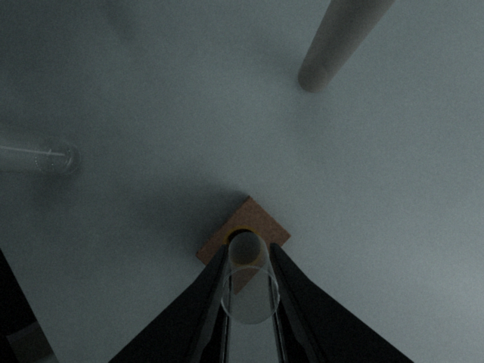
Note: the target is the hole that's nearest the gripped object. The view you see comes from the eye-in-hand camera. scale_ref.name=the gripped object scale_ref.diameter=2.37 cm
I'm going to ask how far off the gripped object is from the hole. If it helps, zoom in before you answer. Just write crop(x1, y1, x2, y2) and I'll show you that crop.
crop(170, 210, 310, 350)
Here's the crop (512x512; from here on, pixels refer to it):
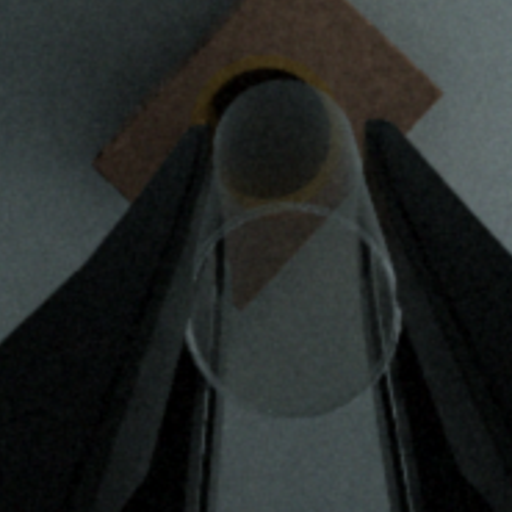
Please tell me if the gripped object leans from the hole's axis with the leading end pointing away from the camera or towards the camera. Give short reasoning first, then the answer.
If it were straight, the gripped object would be seen about 20° from end-on
It's seen about 23° from end-on
Its rear end leans 23 - 20 = 3° away from the camera, so its leading end points towards the camera
Final answer: Towards
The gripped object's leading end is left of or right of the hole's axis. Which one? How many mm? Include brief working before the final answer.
Leading end at (284, 149), hole at (266, 133)
Gap along the axis ≈ 12.9 mm
Pushed straight in, it lands at (282, 124)
Its miss has a component of 16.6 px right
Scale that way ≈ 5.27 px/mm
Offset = 16.6 / 5.27 = 3.1 mm
Final answer: Right, 3.1 mm
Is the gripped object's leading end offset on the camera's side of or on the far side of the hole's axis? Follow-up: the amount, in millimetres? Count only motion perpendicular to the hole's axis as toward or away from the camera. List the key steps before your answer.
Leading end at (284, 149), hole at (266, 133)
Gap along the axis ≈ 12.9 mm
Pushed straight in, it lands at (282, 124)
Its miss has a component of 8.1 px towards the camera
Scale that way ≈ 5.36 px/mm
Offset = 8.1 / 5.36 = 1.5 mm
Final answer: Camera's side, 1.5 mm
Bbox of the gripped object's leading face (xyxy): [213, 79, 354, 219]
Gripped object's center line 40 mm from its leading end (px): (291, 310)
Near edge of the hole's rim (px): (264, 67)
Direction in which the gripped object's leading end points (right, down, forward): [0.02, -0.02, 1.00]
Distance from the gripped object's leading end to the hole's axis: 3.5 mm
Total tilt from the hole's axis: 4 degrees
